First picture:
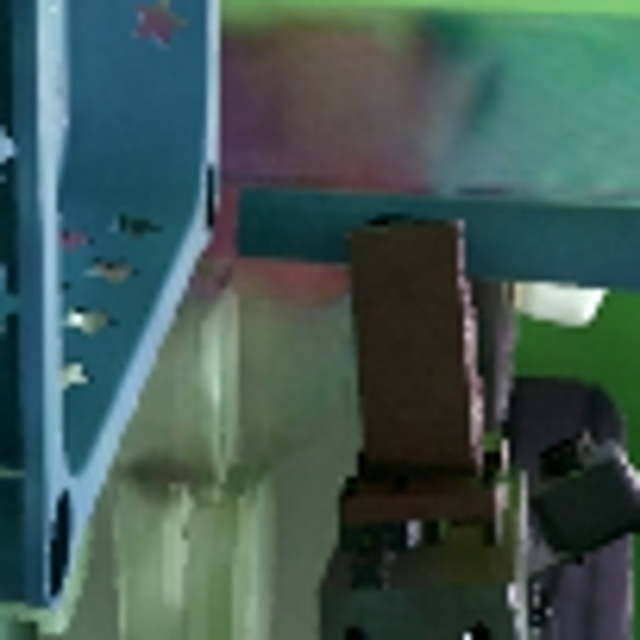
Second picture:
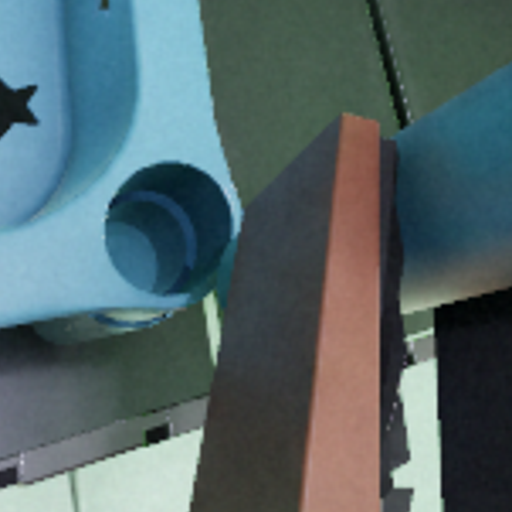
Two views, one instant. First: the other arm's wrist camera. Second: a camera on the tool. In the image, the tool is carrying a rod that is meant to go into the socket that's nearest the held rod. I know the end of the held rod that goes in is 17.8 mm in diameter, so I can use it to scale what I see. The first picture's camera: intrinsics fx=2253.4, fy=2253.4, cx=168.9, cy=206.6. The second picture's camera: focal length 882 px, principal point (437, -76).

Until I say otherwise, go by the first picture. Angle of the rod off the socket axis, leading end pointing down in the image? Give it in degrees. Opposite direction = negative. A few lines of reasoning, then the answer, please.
Leading end at (237, 221)
50 mm back along its center line: (439, 236)
If it were straight, that would be at (439, 235)
The difference has a component of 0.6 px down in the image
At about 4.08 px/mm, that's 0.6 / 4.08 = 0.1 mm
Its back end leans asin(0.1 / 50) = 0° that way
So: 0
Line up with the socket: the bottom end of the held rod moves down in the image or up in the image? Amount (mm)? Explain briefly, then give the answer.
Leading end at (237, 221), socket at (210, 197)
Gap along the axis ≈ 4.8 mm
Pushed straight in, it lands at (217, 220)
Its miss has a component of 22.6 px down in the image
Scale that way ≈ 4.08 px/mm
Offset = 22.6 / 4.08 = 5.5 mm
So: 5.5 mm up
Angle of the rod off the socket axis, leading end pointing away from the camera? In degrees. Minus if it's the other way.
-1
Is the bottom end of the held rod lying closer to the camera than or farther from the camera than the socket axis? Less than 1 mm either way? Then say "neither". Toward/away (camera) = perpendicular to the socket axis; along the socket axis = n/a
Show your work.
The first picture: leading end at (237, 221), socket at (210, 197)
The second picture: leading end at (270, 282), socket at (171, 225)
Let g be the gap along the axis, d the offset away from the first picture's camera, and s the offset downward in the first picture
s ≈ 5.5 mm
In the first picture it looks 7.0 mm out along the axis: 0.99 g + 0.14 d = 7.0
In the second picture it looks 15.4 mm across the axis (down is positive): 0.76 d + 0.65 s = 15.4
Solving: g = 4.9 mm, d = 15.6 mm
So: Farther
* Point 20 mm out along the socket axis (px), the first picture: (292, 202)
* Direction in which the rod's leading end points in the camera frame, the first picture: [-0.99, -0.07, 0.15]
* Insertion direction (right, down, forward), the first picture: [-0.98, -0.07, 0.16]
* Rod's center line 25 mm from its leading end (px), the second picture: (347, 248)
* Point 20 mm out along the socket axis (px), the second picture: (216, 192)
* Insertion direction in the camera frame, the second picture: [-0.52, 0.46, 0.71]
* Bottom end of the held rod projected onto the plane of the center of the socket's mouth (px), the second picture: (258, 287)
